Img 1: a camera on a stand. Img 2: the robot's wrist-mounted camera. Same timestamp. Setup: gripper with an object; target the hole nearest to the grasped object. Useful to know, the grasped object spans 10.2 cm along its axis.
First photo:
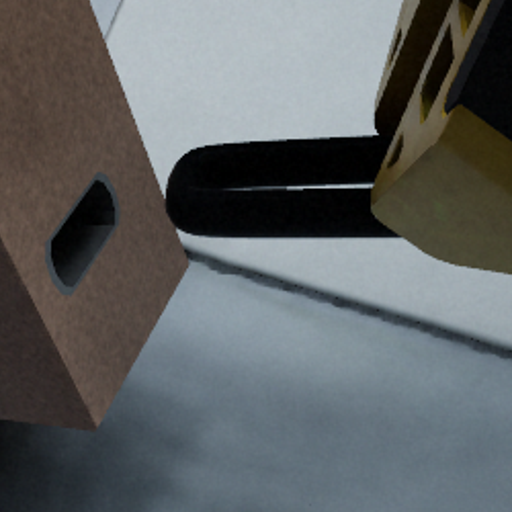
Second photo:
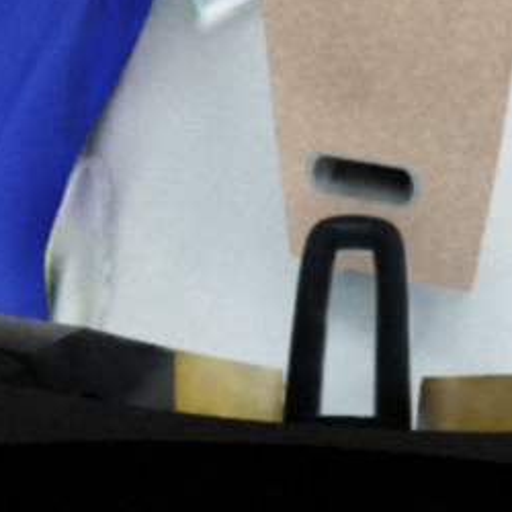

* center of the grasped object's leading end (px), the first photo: [166, 191]
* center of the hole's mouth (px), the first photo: [84, 232]
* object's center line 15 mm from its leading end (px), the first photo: [256, 189]
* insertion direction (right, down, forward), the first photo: [-0.84, -0.01, 0.55]
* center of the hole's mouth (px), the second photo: [362, 180]
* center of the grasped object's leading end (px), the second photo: [355, 219]
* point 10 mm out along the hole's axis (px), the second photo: [350, 212]
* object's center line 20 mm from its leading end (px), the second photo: [351, 313]
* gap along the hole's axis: 17.5 mm
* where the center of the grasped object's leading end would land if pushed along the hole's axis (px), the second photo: [378, 161]
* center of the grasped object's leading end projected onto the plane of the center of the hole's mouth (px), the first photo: [81, 194]
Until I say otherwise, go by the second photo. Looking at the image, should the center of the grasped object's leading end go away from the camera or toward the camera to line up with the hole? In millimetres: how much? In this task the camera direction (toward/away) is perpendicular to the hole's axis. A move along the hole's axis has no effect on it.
6.8 mm away
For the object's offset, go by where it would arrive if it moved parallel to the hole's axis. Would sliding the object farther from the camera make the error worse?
No
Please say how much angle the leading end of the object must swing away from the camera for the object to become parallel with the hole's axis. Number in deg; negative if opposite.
6
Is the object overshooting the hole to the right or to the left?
right
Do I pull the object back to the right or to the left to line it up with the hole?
left
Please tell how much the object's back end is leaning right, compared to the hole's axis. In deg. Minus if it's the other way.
15
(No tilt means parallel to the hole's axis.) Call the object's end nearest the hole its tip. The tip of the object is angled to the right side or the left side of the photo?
It is angled to the left side.
